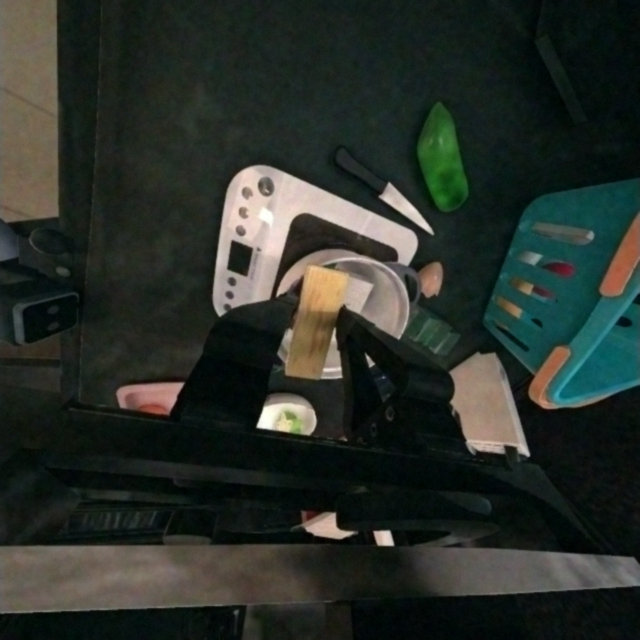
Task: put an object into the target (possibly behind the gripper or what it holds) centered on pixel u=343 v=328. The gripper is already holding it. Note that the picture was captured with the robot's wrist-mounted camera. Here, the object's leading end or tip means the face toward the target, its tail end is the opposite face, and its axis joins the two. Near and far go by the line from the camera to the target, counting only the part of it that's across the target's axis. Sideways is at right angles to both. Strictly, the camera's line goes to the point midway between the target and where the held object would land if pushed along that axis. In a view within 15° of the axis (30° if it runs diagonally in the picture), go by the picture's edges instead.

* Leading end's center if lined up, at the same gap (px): (350, 341)
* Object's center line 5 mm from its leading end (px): (314, 325)
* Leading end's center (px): (313, 322)
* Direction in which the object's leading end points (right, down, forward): [-0.12, -0.32, 0.94]
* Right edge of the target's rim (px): (407, 301)
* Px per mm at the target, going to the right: 1.2

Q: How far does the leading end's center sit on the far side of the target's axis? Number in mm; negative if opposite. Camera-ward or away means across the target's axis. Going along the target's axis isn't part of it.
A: -28.3

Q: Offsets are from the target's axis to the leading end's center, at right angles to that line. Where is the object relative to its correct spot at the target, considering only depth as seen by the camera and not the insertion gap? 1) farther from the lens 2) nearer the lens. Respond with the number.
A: 2

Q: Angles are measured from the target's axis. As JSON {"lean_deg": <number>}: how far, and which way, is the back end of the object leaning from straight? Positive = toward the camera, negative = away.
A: {"lean_deg": 13.1}

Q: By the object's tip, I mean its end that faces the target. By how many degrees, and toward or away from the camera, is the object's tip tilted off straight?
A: 13.1 degrees, away from the camera.
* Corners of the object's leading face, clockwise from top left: (307, 262), (345, 271), (318, 372), (284, 368)
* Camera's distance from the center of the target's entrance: 17.2 cm
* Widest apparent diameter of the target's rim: 139 px
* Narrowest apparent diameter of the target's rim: 111 px
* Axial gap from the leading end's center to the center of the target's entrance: 18.5 mm
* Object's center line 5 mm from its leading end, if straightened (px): (314, 326)
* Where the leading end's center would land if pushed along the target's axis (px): (309, 309)
